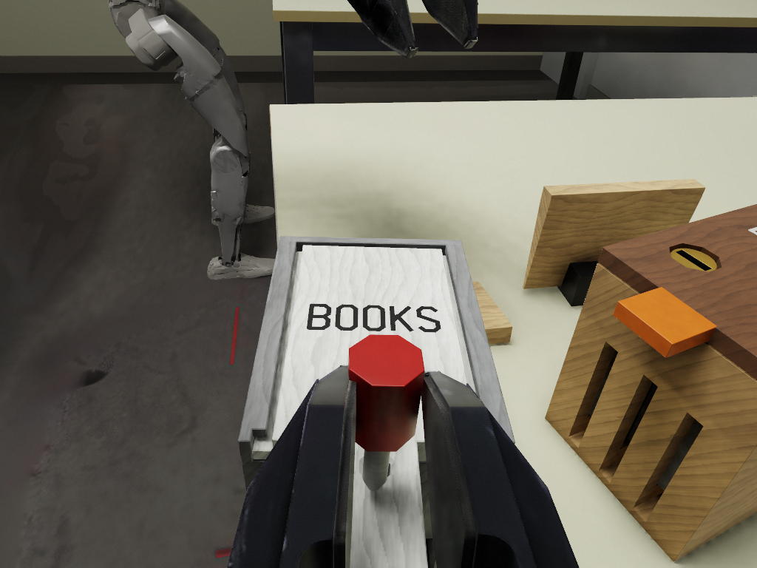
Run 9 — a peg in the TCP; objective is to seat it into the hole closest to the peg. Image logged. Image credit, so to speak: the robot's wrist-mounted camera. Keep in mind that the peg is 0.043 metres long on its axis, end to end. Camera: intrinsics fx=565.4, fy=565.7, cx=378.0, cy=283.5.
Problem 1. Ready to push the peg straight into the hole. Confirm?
No. Shift the peg 7.3 mm to the far side. Then push it straight in.
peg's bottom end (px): [373, 486]
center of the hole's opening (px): [376, 466]
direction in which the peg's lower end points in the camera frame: [-0.06, 0.81, 0.59]
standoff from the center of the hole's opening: 2.3 mm
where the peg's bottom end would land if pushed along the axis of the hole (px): [373, 491]
